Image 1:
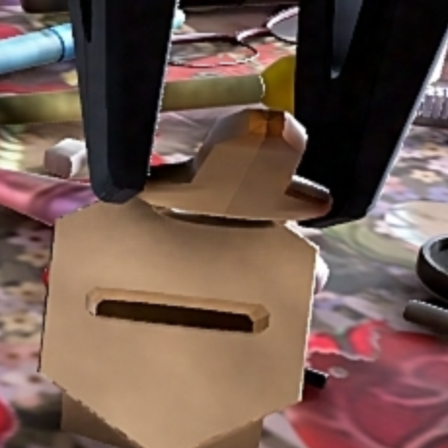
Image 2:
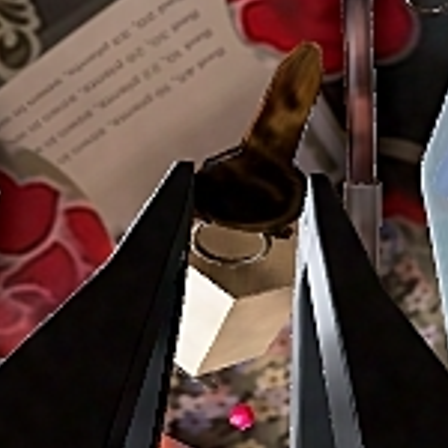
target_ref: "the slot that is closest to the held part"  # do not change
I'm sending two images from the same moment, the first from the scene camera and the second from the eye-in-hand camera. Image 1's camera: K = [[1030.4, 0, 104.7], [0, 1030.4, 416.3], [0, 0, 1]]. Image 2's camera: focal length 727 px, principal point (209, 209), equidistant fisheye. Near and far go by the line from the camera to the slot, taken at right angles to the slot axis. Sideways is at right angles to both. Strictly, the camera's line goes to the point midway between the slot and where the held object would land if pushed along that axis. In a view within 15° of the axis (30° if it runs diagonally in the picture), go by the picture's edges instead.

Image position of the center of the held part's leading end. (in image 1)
(215, 220)
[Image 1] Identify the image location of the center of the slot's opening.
(177, 310)
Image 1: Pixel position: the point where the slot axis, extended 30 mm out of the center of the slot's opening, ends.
(183, 291)
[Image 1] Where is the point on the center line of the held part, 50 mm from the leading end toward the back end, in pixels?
(259, 137)
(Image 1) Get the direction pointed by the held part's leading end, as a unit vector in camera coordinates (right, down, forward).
[0.04, -0.07, 1.00]
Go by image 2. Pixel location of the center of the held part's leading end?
(220, 263)
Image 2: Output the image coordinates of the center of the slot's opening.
(241, 222)
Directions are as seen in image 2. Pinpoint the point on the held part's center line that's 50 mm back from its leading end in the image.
(300, 72)
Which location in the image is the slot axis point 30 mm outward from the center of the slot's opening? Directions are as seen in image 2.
(286, 124)
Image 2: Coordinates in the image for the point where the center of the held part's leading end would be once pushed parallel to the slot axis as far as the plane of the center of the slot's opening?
(220, 264)
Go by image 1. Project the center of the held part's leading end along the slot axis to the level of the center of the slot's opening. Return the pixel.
(215, 221)
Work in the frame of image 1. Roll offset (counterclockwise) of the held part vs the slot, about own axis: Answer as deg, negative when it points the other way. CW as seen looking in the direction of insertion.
-1
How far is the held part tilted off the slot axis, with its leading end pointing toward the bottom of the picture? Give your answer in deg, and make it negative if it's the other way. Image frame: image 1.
-1
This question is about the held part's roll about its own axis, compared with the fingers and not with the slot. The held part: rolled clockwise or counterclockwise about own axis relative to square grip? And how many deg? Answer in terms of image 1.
Clockwise, 1°
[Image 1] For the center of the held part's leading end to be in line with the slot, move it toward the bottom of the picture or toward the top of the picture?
Down
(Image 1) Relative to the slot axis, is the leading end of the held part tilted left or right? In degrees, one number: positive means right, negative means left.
0
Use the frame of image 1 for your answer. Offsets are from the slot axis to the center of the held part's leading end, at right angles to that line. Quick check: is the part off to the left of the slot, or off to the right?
It's off to the right.
